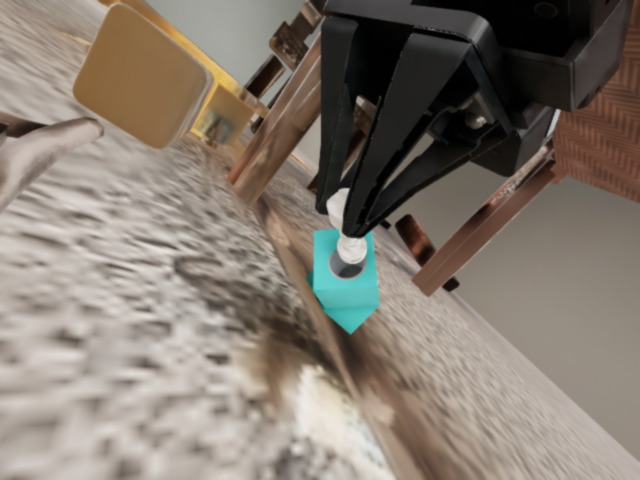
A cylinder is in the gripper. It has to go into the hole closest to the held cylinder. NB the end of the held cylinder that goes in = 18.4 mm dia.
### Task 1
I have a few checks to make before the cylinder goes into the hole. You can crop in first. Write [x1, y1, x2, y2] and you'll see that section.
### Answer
[300, 190, 430, 320]
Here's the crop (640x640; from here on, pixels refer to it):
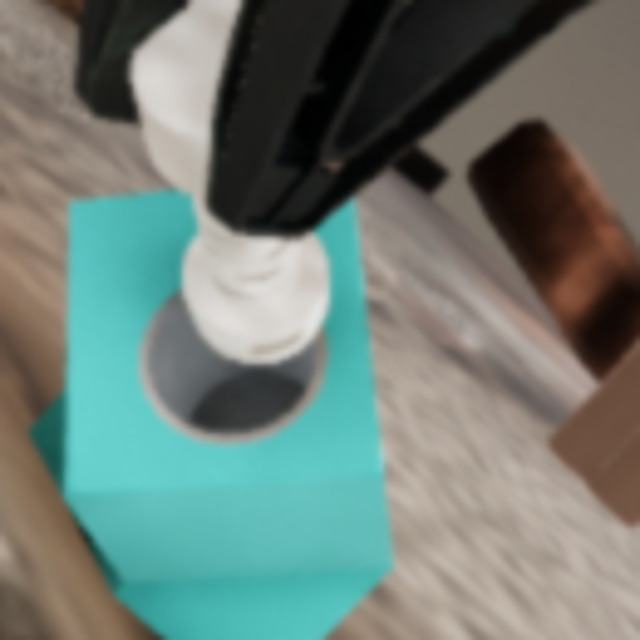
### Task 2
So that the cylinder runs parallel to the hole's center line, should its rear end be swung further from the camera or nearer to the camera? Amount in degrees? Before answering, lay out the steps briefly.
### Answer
If it were straight, the cylinder would be seen about 28° from end-on
It's seen about 29° from end-on
Its rear end leans 29 - 28 = 1° further from the camera, so its leading end points nearer to the camera
Answer: nearer, 1°
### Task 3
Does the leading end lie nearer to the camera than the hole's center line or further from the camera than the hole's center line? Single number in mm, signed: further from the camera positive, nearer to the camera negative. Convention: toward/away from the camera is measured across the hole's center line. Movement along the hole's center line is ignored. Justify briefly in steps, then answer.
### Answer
Leading end at (259, 308), hole at (231, 354)
Gap along the axis ≈ 4.4 mm
Pushed straight in, it lands at (263, 322)
Its miss has a component of 22.5 px further from the camera
Scale that way ≈ 6.6 px/mm
Offset = 22.5 / 6.6 = 3.4 mm
Answer: 3.4
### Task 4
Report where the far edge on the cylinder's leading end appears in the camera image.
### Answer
(244, 256)
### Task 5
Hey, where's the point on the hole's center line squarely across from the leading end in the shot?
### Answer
(227, 341)
